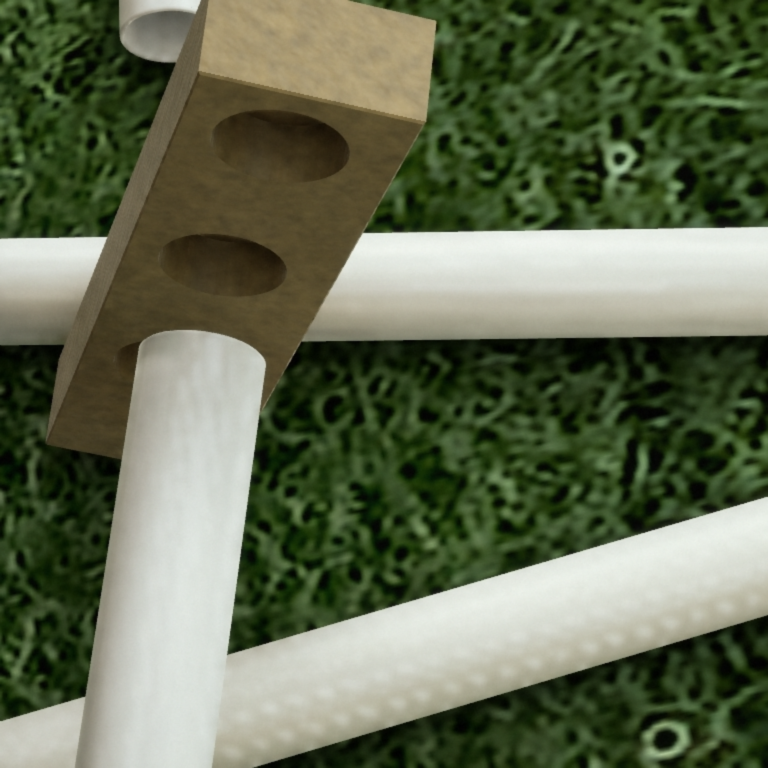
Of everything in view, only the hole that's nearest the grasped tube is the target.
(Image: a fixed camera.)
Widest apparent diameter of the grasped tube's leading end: 128 px
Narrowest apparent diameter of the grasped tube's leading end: 50 px

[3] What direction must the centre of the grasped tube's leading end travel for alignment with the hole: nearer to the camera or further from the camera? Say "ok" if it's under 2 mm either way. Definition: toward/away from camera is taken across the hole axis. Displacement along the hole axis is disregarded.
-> ok

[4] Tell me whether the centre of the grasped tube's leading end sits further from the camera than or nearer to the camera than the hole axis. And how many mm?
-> 0.6 mm further
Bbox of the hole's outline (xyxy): [158, 233, 287, 296]
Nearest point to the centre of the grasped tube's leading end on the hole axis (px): (210, 356)

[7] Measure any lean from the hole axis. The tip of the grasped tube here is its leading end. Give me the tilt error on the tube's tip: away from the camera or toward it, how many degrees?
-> Toward the camera, 3°

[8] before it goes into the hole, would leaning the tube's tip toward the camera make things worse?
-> yes
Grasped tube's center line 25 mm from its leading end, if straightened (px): (189, 453)
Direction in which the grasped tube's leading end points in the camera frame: [0.11, -0.91, 0.39]
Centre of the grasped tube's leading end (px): (202, 356)
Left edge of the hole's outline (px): (158, 256)
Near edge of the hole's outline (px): (226, 235)
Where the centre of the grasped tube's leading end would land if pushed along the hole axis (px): (214, 265)

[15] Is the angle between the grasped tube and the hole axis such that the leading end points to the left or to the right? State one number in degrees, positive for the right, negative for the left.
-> 0
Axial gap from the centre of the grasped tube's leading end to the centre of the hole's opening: 23.8 mm
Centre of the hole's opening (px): (222, 265)
